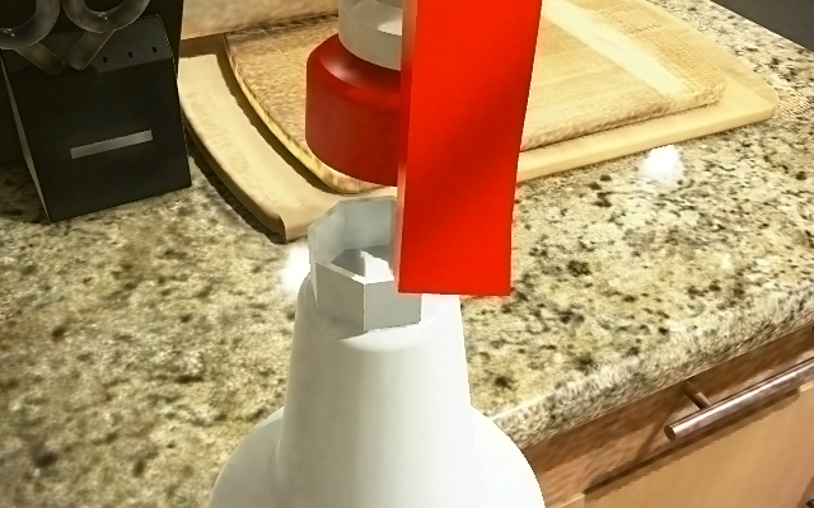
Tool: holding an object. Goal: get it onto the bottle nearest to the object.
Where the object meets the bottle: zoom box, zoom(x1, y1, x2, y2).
zoom(170, 0, 570, 400)
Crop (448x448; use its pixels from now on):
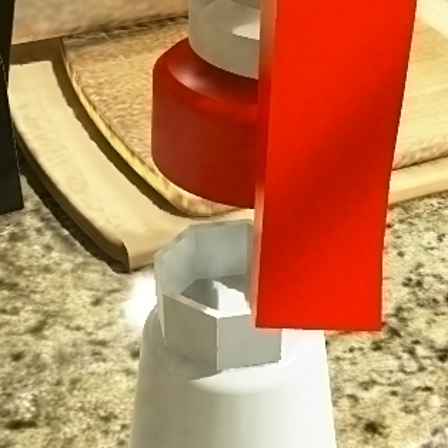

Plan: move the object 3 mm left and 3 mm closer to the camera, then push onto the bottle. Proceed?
Not yet. Swing the object's top 4 degrees left and 2 degrees closer to the camera, pivoting on its bottom. Then make that move, and push it straight on.
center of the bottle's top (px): [233, 264]
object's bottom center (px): [256, 153]
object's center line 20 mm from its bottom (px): [268, 32]
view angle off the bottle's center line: 52 degrees
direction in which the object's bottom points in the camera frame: [-0.09, 0.80, 0.59]
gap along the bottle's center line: 20 mm
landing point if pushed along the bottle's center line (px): [254, 253]
